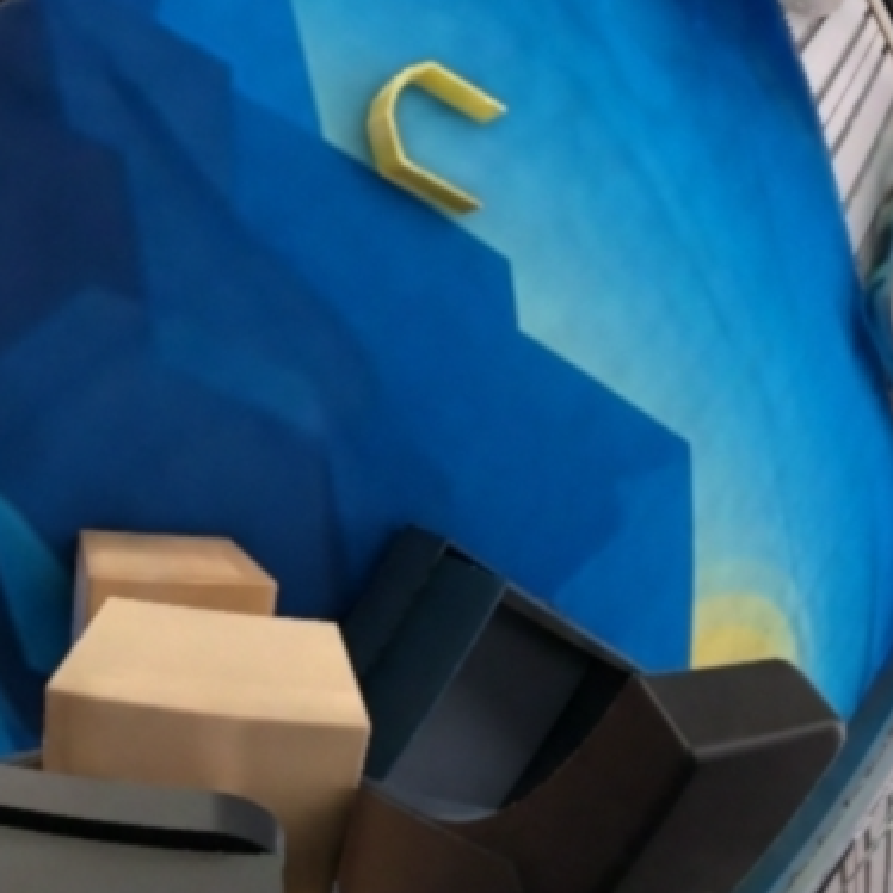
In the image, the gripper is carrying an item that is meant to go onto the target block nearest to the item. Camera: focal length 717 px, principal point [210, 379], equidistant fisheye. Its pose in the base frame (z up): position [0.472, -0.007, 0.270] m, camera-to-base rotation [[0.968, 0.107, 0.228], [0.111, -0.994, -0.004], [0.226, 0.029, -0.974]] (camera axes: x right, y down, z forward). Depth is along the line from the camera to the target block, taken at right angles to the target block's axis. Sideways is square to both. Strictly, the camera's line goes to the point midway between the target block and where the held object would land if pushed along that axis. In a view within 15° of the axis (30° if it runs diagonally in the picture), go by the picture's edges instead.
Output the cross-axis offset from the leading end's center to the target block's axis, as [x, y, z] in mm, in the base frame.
[-0.8, -3.5, 0.0]

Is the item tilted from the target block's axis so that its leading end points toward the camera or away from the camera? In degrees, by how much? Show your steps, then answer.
Leading end at [209, 714]
30 mm back along its center line: [201, 769]
If it were straight, that would be at [239, 771]
The difference has a component of 14.8 px toward the camera
At about 3.43 px/mm, that's 14.8 / 3.43 = 4.3 mm
Its rear end leans asin(4.3 / 30) = 8° that way, so its leading end points away from the camera
So: 8° away

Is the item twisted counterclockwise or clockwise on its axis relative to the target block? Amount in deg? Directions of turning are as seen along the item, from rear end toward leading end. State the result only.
1° clockwise

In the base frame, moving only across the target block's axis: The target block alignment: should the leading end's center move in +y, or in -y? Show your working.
Move right ≈ -2.4 mm, along [0.88, 0.48, 0.00]
Move away from the camera ≈ 2.7 mm, along [0.48, -0.88, 0.00]
y: -2.4 × 0.48 + 2.7 × -0.88 = -3.5 mm
So: -y

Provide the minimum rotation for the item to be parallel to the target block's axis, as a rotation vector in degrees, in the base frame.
[0, 17, 0]

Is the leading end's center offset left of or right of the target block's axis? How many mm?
2.4 mm right

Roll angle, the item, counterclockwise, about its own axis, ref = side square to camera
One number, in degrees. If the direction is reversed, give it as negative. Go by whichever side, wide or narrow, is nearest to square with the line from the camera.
1

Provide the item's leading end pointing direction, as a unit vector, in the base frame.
[0.29, -0.01, -0.96]

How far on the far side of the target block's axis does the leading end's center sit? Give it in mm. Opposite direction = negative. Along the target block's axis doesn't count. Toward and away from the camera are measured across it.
-2.7

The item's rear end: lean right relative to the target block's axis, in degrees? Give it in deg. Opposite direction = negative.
-14

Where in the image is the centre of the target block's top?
[177, 666]

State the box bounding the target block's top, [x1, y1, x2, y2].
[78, 574, 278, 743]

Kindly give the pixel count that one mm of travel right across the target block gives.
3.1

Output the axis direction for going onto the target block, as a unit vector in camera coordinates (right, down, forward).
[-0.23, -0.03, 0.97]

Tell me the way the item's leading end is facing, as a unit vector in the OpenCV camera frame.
[0.06, 0.01, 1.00]

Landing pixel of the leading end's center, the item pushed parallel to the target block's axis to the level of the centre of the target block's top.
[180, 656]

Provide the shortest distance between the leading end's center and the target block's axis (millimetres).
3.6
